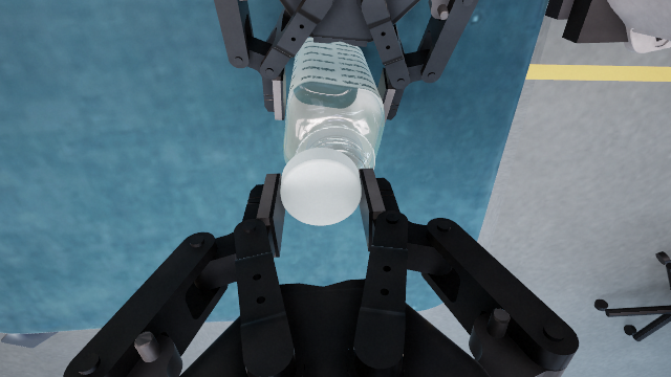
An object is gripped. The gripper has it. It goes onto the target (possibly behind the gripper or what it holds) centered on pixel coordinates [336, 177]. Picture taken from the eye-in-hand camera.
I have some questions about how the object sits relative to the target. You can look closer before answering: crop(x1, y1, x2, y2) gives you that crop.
crop(230, 80, 420, 270)
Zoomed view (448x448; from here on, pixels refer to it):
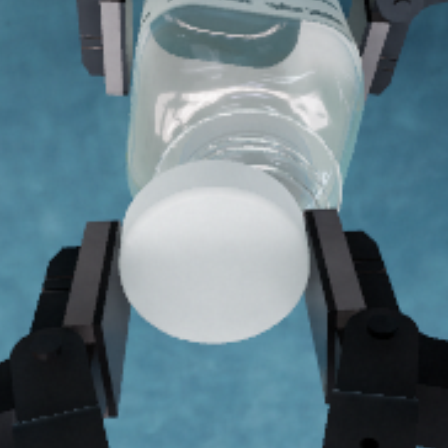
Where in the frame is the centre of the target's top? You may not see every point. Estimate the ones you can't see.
[250, 229]
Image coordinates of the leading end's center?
[214, 240]
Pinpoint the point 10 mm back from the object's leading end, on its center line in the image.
[215, 268]
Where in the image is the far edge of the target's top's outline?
[253, 288]
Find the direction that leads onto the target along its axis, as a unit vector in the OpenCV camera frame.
[-0.05, -0.58, 0.81]
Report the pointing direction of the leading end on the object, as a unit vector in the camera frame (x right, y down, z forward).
[-0.05, -0.57, 0.82]
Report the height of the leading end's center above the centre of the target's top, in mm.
5 mm
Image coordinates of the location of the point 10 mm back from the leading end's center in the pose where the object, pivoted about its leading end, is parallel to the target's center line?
[215, 268]
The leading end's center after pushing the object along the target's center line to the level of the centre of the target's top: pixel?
[213, 228]
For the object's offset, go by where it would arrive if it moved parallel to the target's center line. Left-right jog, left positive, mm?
-8 mm
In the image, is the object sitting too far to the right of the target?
No
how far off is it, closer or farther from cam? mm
closer, 1 mm
